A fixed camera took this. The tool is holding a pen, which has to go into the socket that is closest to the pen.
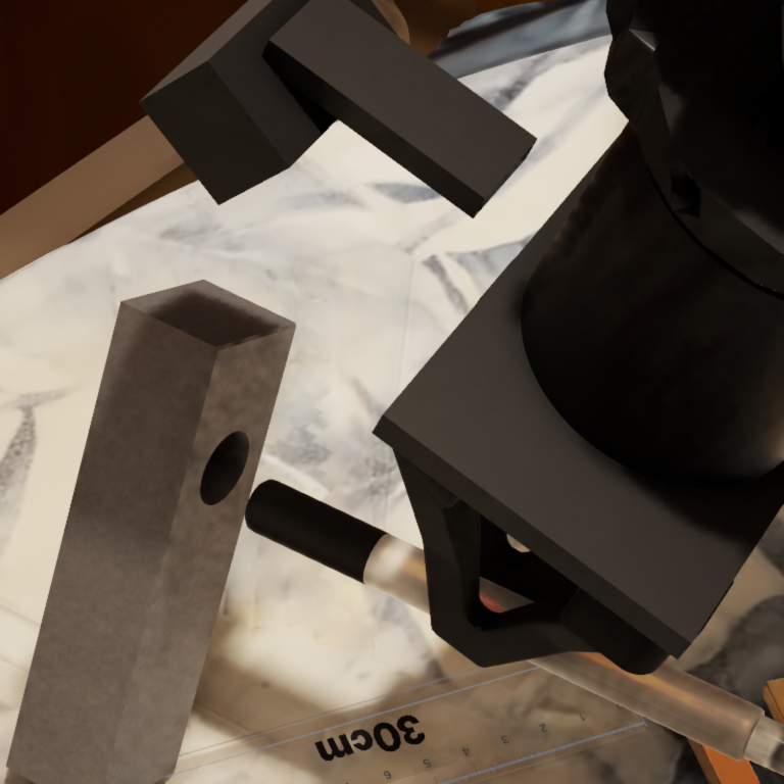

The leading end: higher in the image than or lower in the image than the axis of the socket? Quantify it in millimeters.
lower, 3 mm
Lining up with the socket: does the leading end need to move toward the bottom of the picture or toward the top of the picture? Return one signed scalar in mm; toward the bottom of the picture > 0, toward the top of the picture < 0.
-3
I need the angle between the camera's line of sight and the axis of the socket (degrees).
64°
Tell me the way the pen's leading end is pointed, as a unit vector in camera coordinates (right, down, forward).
[-0.86, -0.39, 0.32]
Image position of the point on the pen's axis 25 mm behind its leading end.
(355, 548)
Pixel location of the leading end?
(256, 501)
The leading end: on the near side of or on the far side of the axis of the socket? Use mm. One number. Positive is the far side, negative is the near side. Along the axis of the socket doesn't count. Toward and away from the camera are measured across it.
-2
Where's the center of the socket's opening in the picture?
(224, 468)
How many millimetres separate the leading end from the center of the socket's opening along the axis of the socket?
12 mm
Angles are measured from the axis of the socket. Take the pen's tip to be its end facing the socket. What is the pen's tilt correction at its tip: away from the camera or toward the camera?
The tip needs 4° away from the camera.
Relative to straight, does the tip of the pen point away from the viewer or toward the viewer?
toward
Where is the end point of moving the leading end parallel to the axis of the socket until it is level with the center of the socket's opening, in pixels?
(213, 480)
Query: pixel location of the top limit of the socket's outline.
(243, 431)
